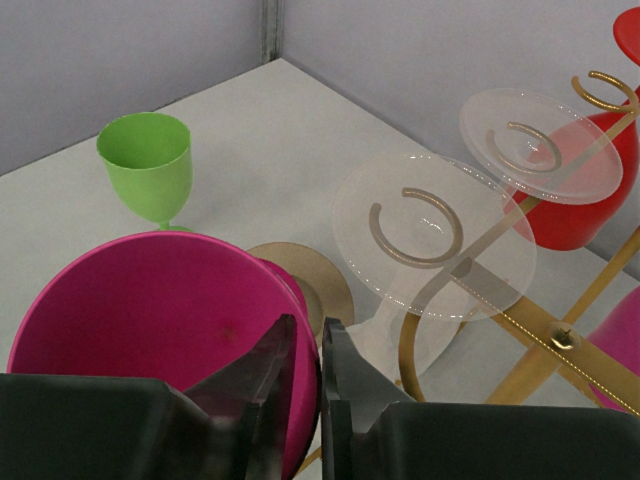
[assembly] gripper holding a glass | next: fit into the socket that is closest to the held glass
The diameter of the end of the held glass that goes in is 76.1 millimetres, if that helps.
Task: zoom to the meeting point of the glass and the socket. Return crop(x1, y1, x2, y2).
crop(110, 200, 350, 440)
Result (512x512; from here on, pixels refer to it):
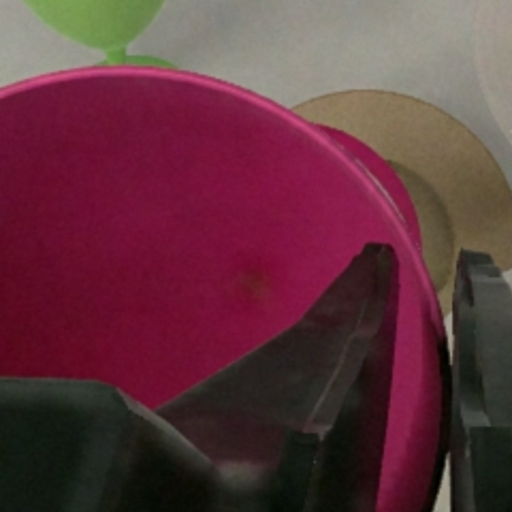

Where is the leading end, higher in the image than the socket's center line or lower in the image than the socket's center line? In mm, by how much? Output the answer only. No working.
Higher, 8.7 mm

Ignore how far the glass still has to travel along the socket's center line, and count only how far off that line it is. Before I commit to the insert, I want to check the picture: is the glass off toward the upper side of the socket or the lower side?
It's off toward the upper side in the picture.

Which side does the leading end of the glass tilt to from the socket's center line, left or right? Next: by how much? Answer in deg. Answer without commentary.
Left, 1 deg

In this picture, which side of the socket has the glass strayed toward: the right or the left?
It has strayed toward the left.

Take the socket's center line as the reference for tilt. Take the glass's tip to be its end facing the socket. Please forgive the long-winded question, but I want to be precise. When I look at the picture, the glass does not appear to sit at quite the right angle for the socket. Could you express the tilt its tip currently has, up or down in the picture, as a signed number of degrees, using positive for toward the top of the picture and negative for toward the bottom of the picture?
+2°

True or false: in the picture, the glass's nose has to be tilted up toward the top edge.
False

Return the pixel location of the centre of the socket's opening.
(364, 246)

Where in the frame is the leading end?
(290, 252)

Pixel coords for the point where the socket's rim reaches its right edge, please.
(454, 246)

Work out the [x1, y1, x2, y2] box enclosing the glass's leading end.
[159, 121, 421, 384]

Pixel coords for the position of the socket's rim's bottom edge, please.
(363, 337)

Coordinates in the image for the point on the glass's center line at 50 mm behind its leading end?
(262, 274)

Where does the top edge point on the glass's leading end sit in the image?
(291, 120)

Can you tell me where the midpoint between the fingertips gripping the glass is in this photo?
(432, 249)

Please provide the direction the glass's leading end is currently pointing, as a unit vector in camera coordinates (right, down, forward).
[-0.02, 0.06, 1.00]

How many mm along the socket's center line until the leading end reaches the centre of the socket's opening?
Unclear when looking along the axis: roughly 126 to 171 mm. A side view would help.

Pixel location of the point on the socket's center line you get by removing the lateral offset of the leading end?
(327, 282)

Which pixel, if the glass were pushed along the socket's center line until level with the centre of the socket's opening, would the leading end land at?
(340, 226)

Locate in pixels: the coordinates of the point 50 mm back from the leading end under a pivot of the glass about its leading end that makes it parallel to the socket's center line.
(260, 268)
